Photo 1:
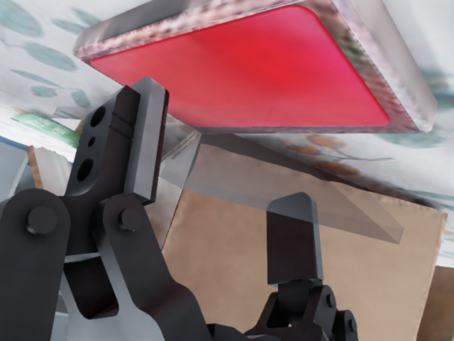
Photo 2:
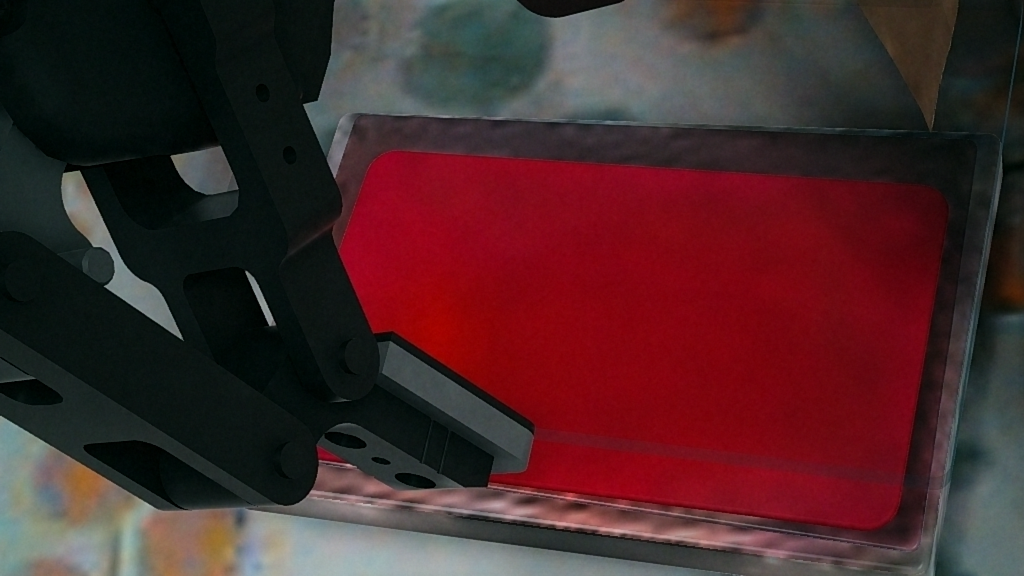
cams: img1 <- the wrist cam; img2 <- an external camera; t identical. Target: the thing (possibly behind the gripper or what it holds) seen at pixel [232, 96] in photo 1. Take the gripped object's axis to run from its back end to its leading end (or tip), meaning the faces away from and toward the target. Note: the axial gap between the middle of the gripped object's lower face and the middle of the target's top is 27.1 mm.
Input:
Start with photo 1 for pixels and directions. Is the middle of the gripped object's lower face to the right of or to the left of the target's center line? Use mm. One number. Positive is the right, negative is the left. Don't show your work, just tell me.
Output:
-0.1
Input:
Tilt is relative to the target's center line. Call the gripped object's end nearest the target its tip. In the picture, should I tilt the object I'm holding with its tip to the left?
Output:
Yes
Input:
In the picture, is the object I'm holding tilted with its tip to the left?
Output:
No
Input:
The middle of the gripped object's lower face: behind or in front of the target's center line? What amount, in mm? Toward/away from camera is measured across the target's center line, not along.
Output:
Behind, 4.9 mm
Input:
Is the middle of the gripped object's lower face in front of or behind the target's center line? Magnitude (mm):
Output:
Behind, 4.9 mm
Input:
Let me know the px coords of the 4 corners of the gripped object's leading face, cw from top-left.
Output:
(54, 106), (280, 105), (411, 233), (188, 181)
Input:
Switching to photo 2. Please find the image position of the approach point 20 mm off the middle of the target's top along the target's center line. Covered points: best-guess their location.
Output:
(583, 240)
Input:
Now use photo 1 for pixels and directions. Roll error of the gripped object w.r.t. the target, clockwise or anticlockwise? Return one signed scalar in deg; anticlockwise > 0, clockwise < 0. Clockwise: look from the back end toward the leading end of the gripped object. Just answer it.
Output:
1
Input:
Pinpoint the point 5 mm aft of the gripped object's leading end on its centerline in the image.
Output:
(206, 173)
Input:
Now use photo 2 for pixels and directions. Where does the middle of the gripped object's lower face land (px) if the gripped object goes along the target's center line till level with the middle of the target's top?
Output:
(630, 285)
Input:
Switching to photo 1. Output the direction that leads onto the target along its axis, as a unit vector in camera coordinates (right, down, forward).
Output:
[0.30, -0.94, 0.19]
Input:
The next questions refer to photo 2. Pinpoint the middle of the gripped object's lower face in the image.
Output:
(600, 204)
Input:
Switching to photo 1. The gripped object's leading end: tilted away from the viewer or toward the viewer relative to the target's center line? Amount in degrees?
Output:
0°
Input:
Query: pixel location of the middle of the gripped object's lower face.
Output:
(211, 162)
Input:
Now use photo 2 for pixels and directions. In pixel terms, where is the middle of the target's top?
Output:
(606, 298)
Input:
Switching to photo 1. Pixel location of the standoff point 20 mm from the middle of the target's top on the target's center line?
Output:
(217, 143)
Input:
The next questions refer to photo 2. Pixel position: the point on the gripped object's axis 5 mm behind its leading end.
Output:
(595, 189)
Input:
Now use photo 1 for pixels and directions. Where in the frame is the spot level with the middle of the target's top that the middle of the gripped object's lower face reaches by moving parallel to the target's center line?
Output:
(231, 100)
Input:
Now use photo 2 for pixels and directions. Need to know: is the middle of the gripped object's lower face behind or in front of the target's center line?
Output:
Behind
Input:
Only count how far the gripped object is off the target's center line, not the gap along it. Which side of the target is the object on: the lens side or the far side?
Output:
the far side
